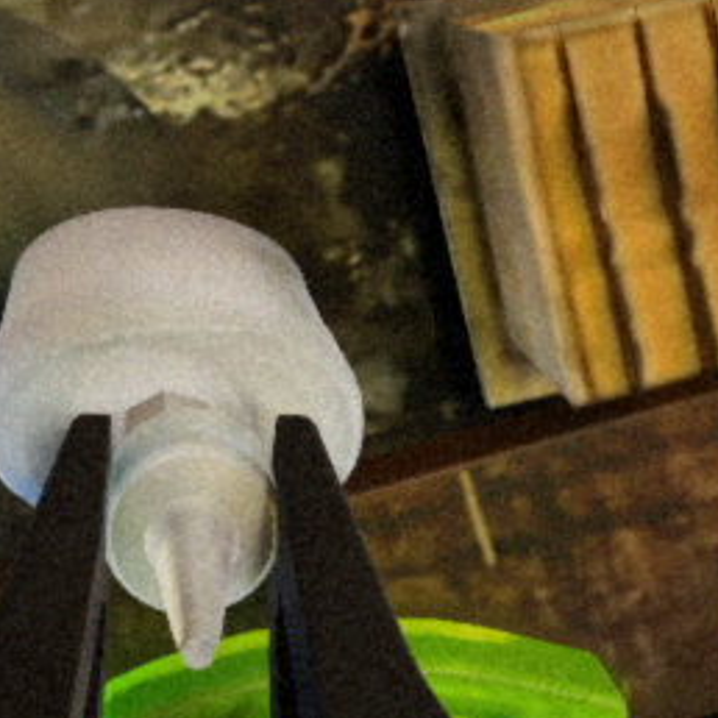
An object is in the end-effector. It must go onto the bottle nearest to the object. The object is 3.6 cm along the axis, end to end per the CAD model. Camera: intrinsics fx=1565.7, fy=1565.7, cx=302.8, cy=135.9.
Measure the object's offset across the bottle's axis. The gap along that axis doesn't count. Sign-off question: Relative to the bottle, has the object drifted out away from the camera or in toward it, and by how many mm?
In toward the camera, 3 mm

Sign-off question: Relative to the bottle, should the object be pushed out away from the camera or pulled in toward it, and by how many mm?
Out away from the camera, 3 mm
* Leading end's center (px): (190, 490)

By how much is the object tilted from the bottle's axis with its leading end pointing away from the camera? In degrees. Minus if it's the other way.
+1
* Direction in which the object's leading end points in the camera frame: [-0.09, -0.12, 0.99]

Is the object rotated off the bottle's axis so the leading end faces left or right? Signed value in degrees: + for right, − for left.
+1
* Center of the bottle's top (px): (170, 468)

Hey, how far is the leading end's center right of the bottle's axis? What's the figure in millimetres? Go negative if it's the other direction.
+2

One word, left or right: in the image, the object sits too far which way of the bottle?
right
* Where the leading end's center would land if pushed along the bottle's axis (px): (186, 440)
